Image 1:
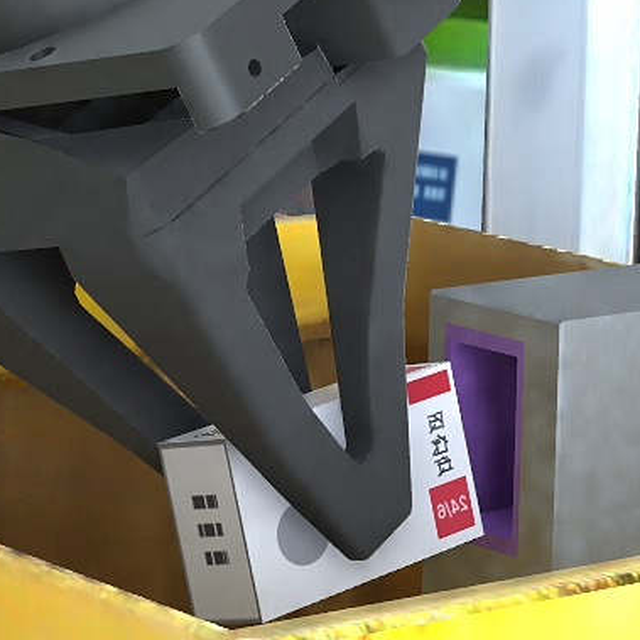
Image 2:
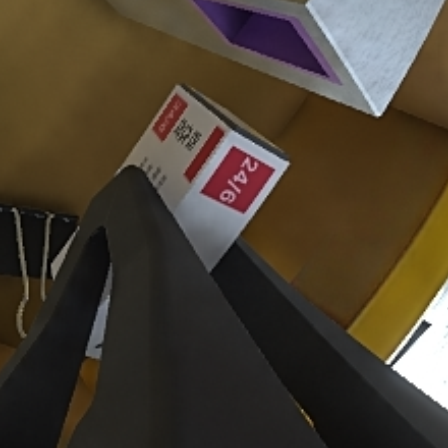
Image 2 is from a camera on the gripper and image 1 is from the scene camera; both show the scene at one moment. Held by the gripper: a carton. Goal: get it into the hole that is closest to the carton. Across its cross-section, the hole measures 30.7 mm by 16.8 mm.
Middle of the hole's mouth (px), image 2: [255, 33]
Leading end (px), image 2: [231, 116]
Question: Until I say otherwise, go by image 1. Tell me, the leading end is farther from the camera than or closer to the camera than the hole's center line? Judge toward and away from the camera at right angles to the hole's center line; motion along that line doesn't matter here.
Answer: Closer
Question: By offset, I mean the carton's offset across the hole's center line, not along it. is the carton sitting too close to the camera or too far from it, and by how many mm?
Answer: too close to the camera, 7.0 mm
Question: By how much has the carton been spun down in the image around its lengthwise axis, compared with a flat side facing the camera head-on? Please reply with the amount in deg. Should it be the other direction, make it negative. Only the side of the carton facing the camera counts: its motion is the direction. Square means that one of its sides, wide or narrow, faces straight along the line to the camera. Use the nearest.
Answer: 12
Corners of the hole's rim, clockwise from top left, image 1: [450, 340], [517, 356], [512, 540], [445, 520]
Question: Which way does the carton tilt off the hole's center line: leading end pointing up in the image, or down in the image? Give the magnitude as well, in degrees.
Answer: Up, 8 deg
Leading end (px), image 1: [437, 449]
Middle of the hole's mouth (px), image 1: [481, 439]
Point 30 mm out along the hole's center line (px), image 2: [158, 155]
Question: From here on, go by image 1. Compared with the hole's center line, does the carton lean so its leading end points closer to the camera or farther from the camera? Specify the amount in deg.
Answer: Farther, 8 deg
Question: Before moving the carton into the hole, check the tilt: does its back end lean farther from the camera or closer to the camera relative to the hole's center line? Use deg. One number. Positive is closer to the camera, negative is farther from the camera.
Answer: 8
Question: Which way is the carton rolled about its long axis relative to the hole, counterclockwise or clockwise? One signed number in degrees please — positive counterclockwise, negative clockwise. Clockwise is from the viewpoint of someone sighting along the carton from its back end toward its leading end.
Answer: 12
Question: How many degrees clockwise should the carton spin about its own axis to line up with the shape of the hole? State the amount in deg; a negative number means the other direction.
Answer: 12
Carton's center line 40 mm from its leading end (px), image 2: [119, 271]
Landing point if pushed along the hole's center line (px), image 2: [276, 55]
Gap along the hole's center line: 15.3 mm
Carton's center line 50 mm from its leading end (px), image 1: [226, 526]
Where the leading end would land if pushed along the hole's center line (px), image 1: [508, 437]
